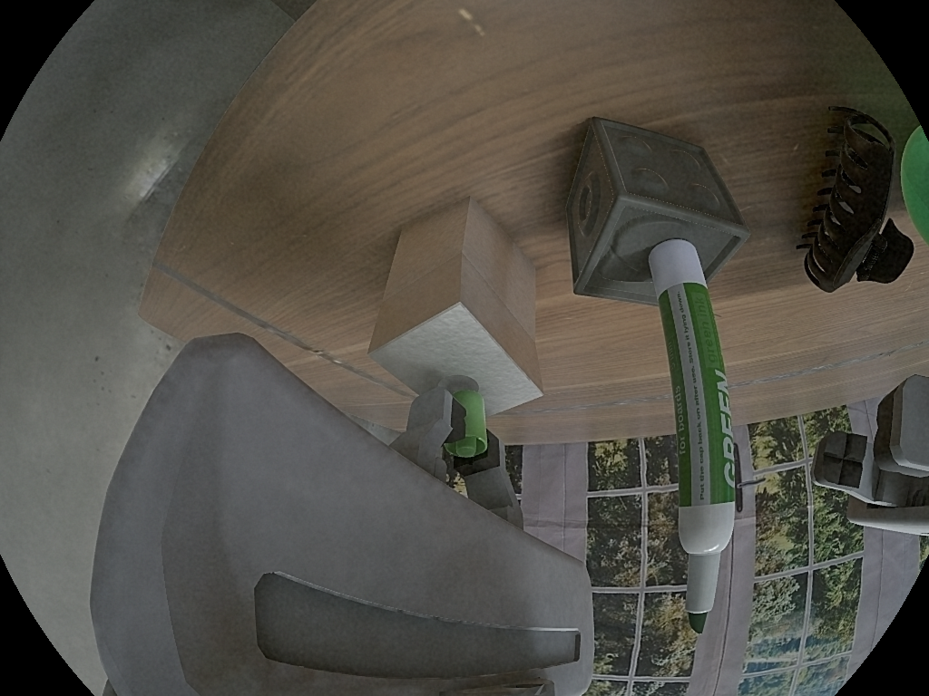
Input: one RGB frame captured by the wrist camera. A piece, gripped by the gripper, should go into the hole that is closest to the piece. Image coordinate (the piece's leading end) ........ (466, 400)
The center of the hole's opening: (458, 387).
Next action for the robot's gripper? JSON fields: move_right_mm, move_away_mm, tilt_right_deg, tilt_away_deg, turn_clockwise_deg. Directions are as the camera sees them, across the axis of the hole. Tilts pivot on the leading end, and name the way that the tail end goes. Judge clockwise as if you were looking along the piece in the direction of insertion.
{"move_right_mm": -3.7, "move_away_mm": -4.5, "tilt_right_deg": 0, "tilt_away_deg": 4, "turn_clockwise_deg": 0}
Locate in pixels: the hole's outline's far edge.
(458, 399)
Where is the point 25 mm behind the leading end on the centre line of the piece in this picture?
(466, 448)
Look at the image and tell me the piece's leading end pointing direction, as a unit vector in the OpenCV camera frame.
[0.01, -0.67, 0.74]
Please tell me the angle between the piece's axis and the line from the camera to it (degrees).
50.5°
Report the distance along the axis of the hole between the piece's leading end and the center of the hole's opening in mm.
4 mm
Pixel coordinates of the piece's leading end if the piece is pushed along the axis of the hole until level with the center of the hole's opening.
(466, 394)
